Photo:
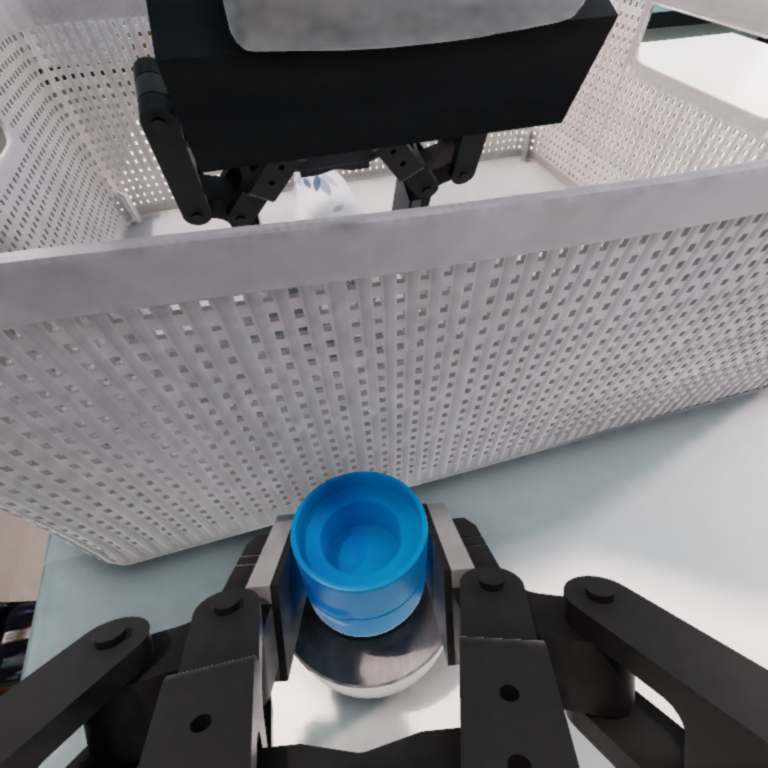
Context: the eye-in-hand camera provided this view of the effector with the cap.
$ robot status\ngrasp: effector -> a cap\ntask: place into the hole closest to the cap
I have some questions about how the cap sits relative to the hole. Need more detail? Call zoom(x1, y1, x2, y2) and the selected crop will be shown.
zoom(240, 490, 480, 730)
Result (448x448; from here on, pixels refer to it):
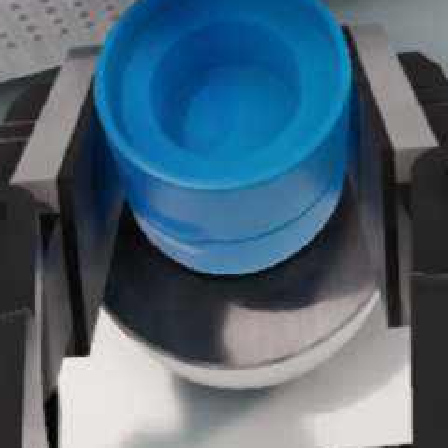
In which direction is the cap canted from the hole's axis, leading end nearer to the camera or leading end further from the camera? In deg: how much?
12.6° nearer
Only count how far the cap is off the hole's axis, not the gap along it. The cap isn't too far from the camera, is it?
No, it isn't.
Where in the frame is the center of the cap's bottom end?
(237, 161)
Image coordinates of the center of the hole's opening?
(236, 159)
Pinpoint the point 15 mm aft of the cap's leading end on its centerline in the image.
(229, 104)
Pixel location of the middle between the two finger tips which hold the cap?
(231, 111)
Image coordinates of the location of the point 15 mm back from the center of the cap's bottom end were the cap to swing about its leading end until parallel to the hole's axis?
(232, 126)
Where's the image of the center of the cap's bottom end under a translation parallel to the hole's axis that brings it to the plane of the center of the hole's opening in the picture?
(240, 181)
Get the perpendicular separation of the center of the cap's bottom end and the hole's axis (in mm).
3.5
